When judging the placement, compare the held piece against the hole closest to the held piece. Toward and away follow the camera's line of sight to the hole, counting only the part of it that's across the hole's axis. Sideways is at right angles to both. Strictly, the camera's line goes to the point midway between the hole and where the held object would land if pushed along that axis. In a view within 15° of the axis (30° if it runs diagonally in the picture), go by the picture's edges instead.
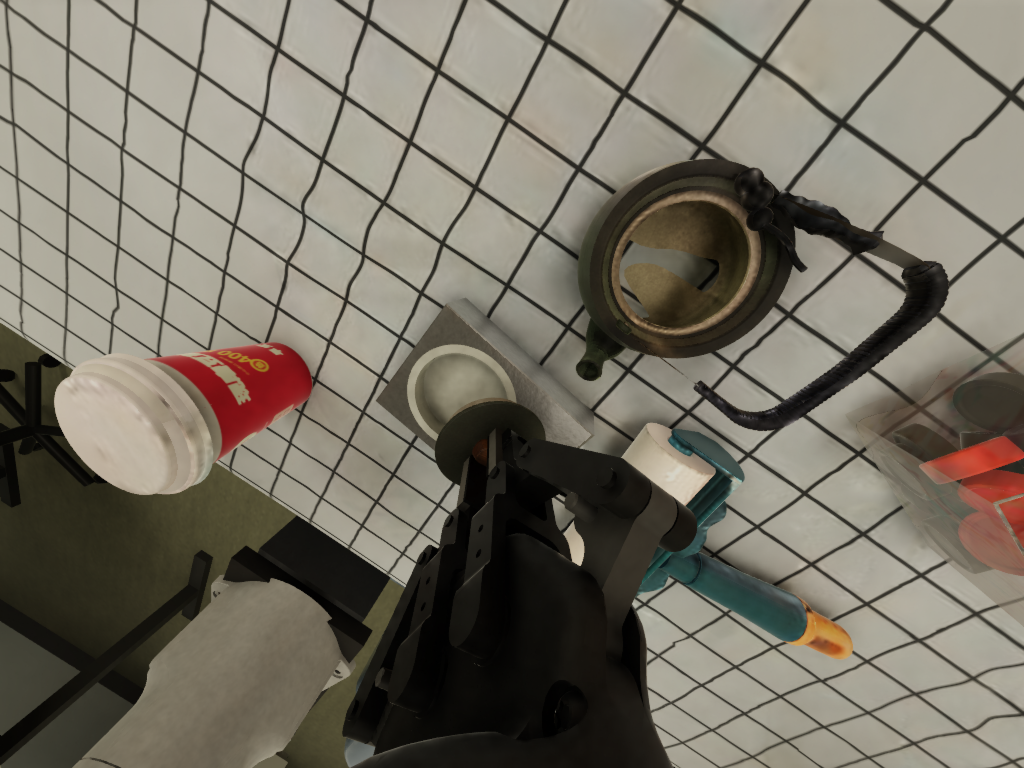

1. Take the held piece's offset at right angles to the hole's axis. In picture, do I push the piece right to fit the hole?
No
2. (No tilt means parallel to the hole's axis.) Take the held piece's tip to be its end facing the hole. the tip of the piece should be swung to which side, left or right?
right
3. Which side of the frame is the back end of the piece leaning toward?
Right
